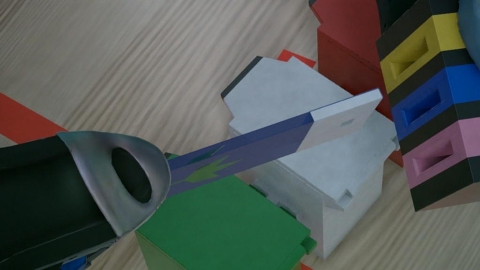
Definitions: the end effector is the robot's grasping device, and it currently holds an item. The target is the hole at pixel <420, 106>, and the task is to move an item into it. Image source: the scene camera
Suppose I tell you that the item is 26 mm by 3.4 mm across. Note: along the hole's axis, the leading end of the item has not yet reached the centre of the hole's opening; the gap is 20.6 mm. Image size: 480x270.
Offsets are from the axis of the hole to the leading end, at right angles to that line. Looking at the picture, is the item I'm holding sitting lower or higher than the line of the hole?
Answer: higher

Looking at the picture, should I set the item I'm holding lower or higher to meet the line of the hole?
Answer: lower

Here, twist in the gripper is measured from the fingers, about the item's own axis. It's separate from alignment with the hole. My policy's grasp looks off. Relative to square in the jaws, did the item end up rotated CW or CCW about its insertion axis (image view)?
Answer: CCW

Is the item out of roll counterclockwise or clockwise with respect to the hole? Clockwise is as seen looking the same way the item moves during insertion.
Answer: counterclockwise

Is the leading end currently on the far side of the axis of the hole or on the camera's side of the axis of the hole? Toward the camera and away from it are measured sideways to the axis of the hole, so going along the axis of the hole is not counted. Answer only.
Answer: camera's side

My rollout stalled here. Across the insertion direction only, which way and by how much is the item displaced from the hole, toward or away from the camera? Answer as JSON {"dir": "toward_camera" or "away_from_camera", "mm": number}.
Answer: {"dir": "toward_camera", "mm": 9}
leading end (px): (369,109)
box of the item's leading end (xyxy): [355, 86, 383, 130]
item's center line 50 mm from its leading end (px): (213,163)
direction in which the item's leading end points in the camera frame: [0.91, -0.31, 0.28]
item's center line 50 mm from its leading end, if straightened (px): (205,132)
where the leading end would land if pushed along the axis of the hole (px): (432,100)
